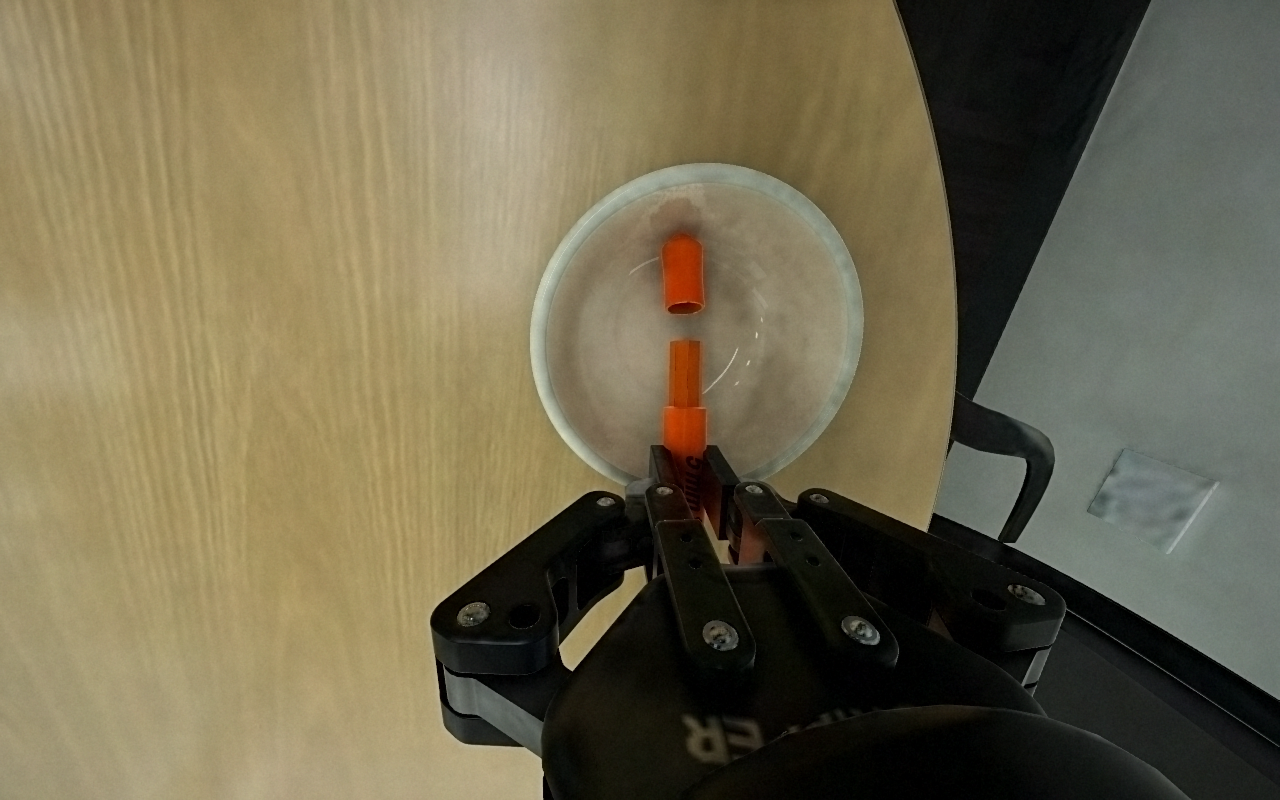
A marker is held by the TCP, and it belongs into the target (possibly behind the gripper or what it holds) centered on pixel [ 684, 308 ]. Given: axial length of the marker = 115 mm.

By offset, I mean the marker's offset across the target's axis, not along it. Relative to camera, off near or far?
Near
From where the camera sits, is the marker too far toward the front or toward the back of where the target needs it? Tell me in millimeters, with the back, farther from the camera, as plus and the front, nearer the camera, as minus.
-9.9 mm
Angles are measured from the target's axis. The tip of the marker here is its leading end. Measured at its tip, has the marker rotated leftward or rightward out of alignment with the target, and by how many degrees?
Rightward, 4°
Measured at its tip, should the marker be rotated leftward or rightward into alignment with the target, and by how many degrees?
Leftward, 4°
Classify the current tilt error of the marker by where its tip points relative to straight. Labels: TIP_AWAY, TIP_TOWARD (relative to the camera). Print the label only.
TIP_TOWARD
